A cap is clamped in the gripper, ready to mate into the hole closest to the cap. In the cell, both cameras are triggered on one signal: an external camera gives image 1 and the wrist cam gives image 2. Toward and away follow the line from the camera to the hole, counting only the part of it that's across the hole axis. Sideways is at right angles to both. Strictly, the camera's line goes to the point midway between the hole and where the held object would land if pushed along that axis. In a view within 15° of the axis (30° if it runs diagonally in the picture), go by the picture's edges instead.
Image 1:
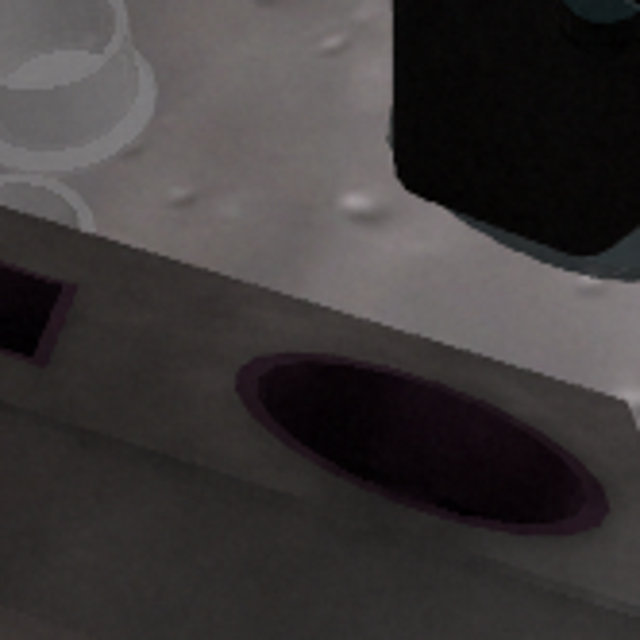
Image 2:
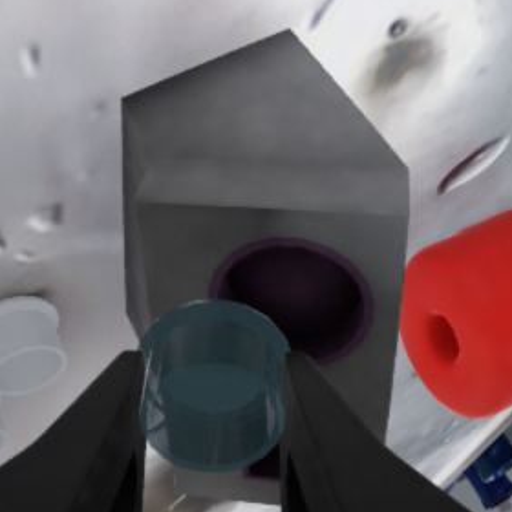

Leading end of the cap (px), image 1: (527, 191)
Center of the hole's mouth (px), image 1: (419, 437)
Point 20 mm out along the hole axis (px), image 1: (518, 175)
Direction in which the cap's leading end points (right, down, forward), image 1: [-0.32, 0.80, 0.51]
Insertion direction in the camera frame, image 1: [-0.25, 0.91, 0.33]
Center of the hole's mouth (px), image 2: (290, 307)
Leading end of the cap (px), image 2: (214, 362)
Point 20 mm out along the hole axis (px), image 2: (272, 393)
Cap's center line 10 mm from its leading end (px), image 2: (212, 406)
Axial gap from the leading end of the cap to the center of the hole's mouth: 17.3 mm
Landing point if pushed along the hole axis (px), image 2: (235, 291)
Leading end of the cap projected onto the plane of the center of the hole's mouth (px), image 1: (446, 404)
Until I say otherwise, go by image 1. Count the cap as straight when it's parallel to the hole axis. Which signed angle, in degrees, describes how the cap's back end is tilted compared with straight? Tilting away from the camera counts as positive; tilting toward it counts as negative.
-9.5°
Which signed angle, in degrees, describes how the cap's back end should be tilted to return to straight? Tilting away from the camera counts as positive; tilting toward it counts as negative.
+9.5°
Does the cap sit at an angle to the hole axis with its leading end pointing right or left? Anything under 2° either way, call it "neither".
Left
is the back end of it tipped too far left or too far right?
right
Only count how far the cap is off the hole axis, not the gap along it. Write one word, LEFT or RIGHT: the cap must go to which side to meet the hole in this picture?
LEFT
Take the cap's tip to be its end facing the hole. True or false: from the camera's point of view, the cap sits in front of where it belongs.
False
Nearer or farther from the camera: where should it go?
nearer
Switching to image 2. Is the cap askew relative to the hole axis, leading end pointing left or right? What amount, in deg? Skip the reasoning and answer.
9.1° left
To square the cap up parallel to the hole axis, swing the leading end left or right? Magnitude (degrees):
9.1° right
